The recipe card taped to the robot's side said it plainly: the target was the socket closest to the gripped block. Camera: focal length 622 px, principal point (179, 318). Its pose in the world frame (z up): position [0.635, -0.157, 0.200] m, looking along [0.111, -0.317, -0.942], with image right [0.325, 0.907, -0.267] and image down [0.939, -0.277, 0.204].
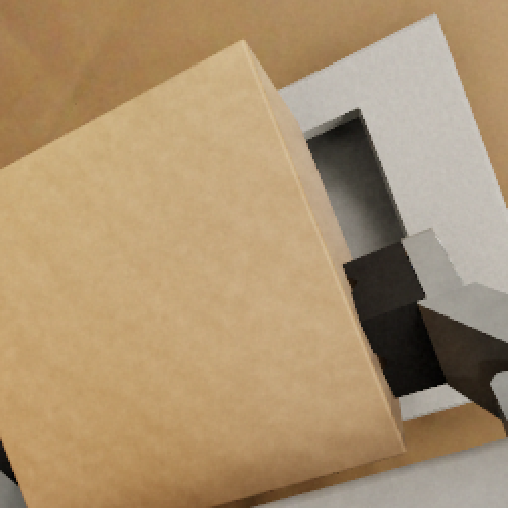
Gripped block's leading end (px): (226, 292)
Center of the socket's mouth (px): (286, 273)
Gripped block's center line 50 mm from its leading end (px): (155, 315)
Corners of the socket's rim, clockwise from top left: (136, 209), (359, 106), (449, 343), (223, 415)
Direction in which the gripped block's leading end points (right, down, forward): [0.30, -0.12, 0.95]
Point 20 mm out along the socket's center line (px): (276, 285)
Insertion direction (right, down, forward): [0.27, -0.20, 0.94]
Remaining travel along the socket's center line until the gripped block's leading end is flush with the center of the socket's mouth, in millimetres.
Unclear when looking along the axis: roughly 7 to 24 mm. A look from the side would help.
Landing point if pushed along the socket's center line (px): (237, 282)
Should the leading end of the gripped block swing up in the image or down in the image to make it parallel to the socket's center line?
Up
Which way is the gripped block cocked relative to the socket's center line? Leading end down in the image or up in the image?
Down
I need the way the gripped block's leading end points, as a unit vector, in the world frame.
[0.09, 0.00, -1.00]
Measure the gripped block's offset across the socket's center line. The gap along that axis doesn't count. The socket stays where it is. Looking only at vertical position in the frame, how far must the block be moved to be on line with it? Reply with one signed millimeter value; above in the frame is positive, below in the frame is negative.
+3 mm
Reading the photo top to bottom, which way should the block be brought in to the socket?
Toward the top
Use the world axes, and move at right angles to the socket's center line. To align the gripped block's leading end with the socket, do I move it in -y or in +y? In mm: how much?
+y, 13 mm
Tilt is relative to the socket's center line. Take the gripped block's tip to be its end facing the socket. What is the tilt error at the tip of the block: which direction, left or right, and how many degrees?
Right, 2.1°
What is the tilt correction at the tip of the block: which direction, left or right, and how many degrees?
Left, 2.1°
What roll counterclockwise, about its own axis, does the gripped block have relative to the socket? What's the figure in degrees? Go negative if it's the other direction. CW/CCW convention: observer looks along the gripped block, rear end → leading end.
0.5
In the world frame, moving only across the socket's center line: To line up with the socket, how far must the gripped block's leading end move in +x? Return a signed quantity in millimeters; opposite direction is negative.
1
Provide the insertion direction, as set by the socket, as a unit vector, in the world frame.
[0.00, 0.00, -1.00]
